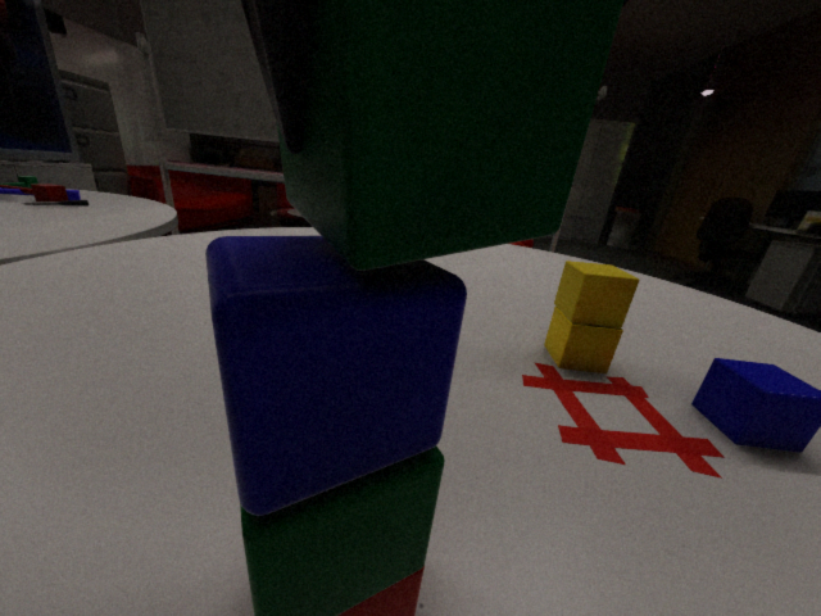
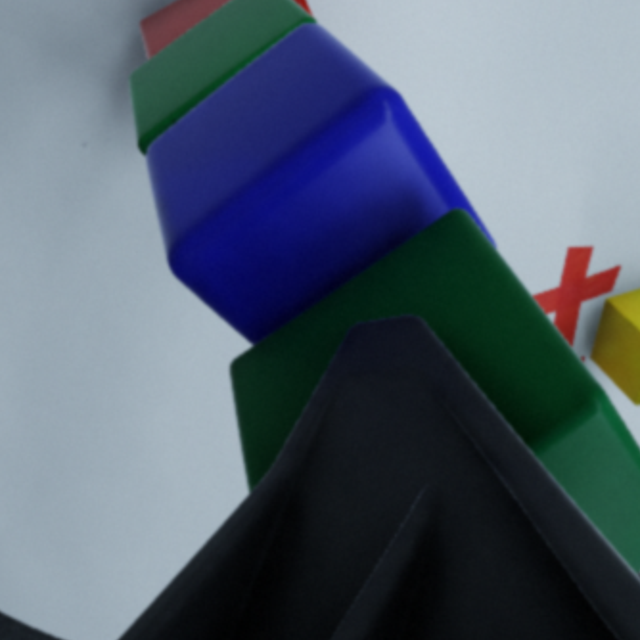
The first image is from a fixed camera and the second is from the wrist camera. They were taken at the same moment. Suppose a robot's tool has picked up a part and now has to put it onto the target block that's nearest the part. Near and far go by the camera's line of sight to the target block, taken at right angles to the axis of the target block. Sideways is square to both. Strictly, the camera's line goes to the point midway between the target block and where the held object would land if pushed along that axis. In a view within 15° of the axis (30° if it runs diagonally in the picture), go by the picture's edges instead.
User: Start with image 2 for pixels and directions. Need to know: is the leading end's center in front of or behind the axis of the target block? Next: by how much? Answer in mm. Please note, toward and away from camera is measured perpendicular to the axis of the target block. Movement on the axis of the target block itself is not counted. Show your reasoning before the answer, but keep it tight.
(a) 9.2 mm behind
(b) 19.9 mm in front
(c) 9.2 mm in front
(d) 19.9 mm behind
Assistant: Image 2: leading end at [410, 364], target block at [354, 268]
Image 1: leading end at [411, 219], target block at [328, 253]
Let g be the gap along the axis, d the offset away from image 2's camera, and s the offset to the right in image 2
s ≈ -1.1 mm
In image 2 it looks 20.9 mm out along the axis: 0.64 g + 0.77 d + 0.01 s = 20.9
In image 1 it looks 9.0 mm out along the axis: 0.97 g + 0.04 d + 0.24 s = 9.0
Solving: g = 8.7 mm, d = 19.9 mm
Final answer: d
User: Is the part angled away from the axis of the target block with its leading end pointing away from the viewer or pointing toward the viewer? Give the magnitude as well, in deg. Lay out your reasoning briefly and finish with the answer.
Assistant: Leading end at [410, 364]
10 mm back along its center line: [425, 398]
If it were straight, that would be at [433, 398]
The difference has a component of 3.7 px toward the viewer
At about 3.41 px/mm, that's 3.7 / 3.41 = 1.1 mm
Its tail end leans asin(1.1 / 10) = 6° that way, so its leading end points away from the viewer
Final answer: away, 6 degrees
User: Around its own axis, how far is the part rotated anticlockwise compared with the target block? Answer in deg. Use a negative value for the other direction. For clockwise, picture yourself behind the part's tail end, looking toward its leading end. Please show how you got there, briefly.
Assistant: Across its leading end, its midline runs from [306, 431] to [518, 290]
Matched to the target block, that would run from [306, 432] to [517, 290]
So it's rolled about 0°
Final answer: 0
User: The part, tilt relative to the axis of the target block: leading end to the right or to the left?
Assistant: right
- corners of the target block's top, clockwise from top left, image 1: [211, 234], [376, 233], [466, 275], [221, 297]
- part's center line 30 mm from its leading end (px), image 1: [418, 70]
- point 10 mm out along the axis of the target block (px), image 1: [328, 209]
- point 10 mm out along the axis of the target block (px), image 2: [375, 300]
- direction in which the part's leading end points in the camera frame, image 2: [-0.32, -0.43, 0.84]
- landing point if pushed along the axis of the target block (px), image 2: [392, 337]
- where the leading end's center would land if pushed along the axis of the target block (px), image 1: [408, 253]
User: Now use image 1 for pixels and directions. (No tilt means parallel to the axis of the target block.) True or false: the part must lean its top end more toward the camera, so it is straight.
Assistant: False
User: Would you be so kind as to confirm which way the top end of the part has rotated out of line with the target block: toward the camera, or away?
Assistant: Toward
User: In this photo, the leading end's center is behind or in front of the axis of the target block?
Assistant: behind
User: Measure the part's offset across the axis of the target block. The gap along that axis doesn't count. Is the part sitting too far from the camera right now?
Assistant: Yes
